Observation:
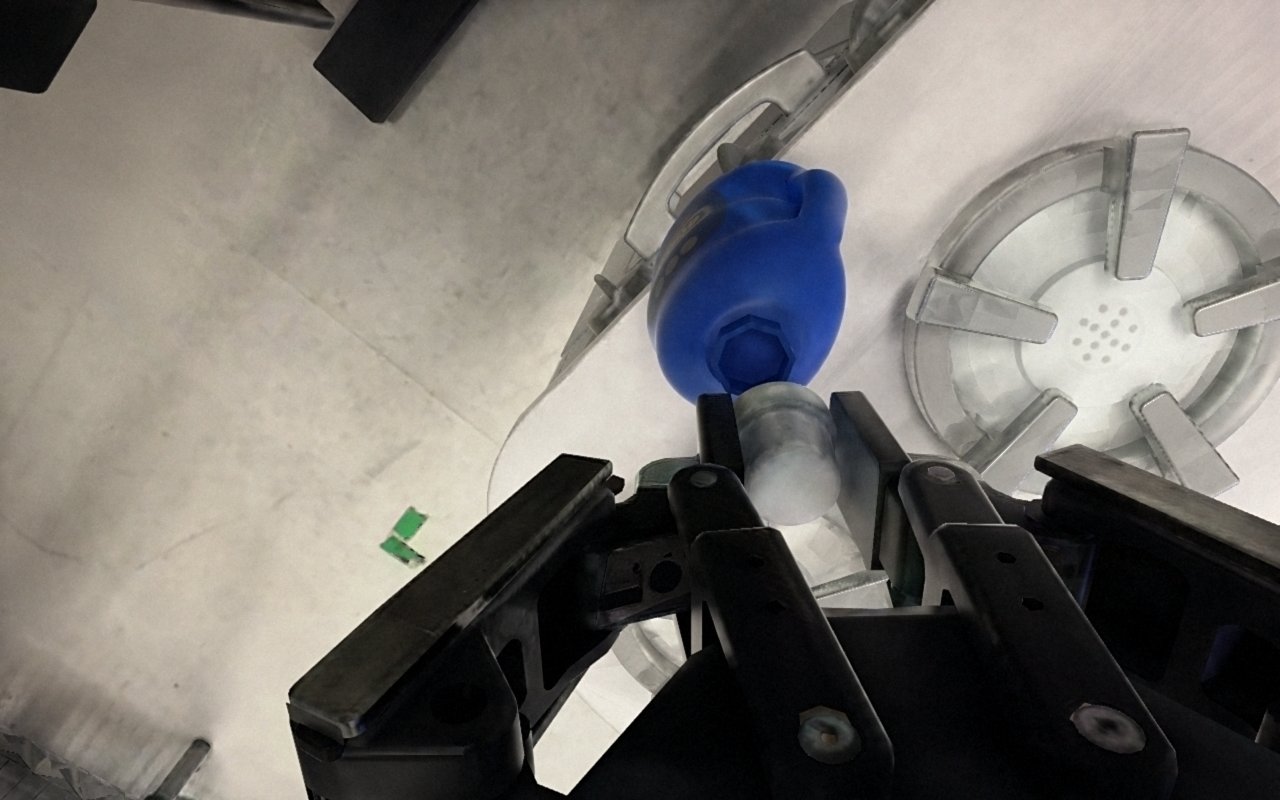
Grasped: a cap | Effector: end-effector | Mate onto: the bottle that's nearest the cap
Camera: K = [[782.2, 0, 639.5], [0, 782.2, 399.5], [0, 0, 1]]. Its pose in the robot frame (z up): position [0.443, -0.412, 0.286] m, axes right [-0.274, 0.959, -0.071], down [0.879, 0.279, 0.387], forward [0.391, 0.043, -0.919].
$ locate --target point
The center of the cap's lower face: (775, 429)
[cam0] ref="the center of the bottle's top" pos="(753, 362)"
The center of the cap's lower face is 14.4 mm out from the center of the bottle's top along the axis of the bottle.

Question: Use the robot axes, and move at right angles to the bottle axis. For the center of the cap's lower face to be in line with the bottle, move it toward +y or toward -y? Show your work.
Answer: Move to the right ≈ -2.1 mm, along [-0.49, 0.87, 0.00]
Move away from the viewer ≈ -11.3 mm, along [0.87, 0.49, 0.00]
y: -2.1 × 0.87 + -11.3 × 0.49 = -7.4 mm
So: -y
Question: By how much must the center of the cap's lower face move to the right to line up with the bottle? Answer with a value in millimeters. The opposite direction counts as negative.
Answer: -2.1
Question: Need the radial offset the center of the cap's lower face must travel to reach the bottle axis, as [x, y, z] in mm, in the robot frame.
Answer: [-8.8, -7.4, 0.0]
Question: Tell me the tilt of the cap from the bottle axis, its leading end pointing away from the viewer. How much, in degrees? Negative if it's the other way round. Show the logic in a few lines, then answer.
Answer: Leading end at (775, 429)
20 mm back along its center line: (791, 479)
If it were straight, that would be at (784, 471)
The difference has a component of 9.0 px away from the viewer
At about 4.41 px/mm, that's 9.0 / 4.41 = 2.0 mm
Its back end leans asin(2.0 / 20) = 6° that way, so its leading end points toward the viewer
So: -6
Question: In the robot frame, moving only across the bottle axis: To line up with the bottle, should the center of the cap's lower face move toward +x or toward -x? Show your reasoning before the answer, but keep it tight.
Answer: Move to the right ≈ -2.1 mm, along [-0.49, 0.87, 0.00]
Move away from the viewer ≈ -11.3 mm, along [0.87, 0.49, 0.00]
x: -2.1 × -0.49 + -11.3 × 0.87 = -8.8 mm
So: -x
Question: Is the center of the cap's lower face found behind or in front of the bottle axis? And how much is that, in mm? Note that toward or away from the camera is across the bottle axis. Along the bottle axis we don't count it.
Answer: 11.3 mm behind
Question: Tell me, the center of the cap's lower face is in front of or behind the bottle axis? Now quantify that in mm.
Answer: 11.3 mm behind
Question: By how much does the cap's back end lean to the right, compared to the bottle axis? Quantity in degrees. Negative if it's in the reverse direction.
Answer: 3
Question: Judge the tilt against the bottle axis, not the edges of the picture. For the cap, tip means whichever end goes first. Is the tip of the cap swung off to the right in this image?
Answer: No.
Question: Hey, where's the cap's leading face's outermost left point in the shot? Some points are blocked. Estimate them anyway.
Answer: (721, 440)
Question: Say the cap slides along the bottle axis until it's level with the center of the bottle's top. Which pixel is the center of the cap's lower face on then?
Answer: (770, 404)
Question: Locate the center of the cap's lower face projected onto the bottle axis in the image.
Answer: (757, 385)
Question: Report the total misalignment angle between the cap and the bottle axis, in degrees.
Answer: 7
